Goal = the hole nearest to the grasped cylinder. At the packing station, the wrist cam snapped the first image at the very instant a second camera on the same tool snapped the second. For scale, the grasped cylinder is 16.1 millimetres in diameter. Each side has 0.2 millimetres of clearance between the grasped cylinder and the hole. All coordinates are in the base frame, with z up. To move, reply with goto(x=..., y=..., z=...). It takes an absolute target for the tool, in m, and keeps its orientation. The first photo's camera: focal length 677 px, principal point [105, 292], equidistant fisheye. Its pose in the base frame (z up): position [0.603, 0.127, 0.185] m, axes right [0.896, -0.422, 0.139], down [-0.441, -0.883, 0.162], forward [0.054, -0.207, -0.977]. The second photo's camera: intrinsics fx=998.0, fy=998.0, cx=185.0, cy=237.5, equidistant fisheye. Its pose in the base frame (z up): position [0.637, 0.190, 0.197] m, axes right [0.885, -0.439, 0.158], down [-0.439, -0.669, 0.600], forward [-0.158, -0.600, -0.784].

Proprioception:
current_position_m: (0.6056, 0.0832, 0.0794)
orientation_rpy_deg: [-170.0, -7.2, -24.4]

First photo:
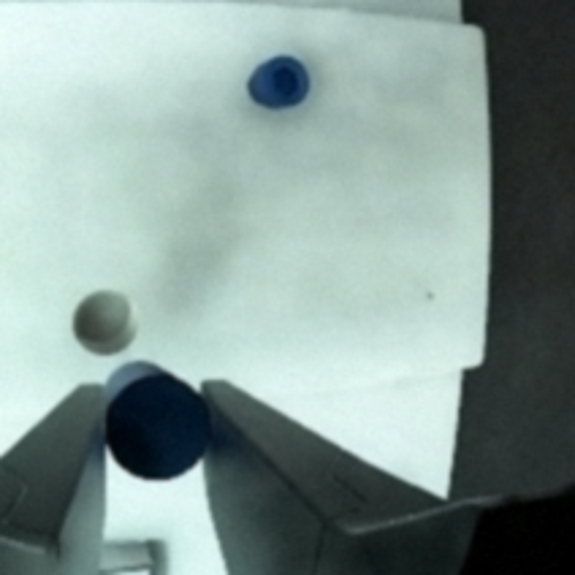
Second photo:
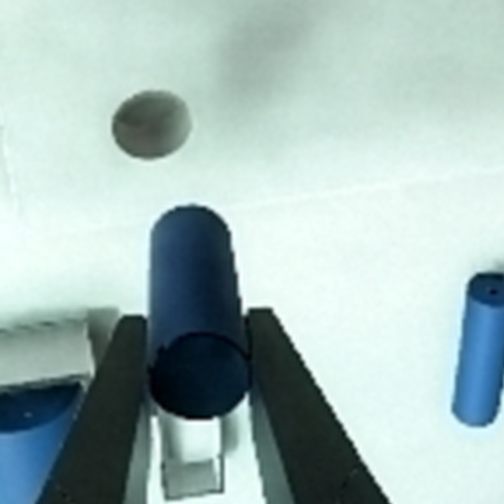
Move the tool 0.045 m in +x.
goto(x=0.6506, y=0.0832, z=0.0794)

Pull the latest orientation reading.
[-170.0, -7.2, -24.4]

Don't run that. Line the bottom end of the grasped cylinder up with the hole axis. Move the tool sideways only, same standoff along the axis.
goto(x=0.6073, y=0.0952, z=0.0794)
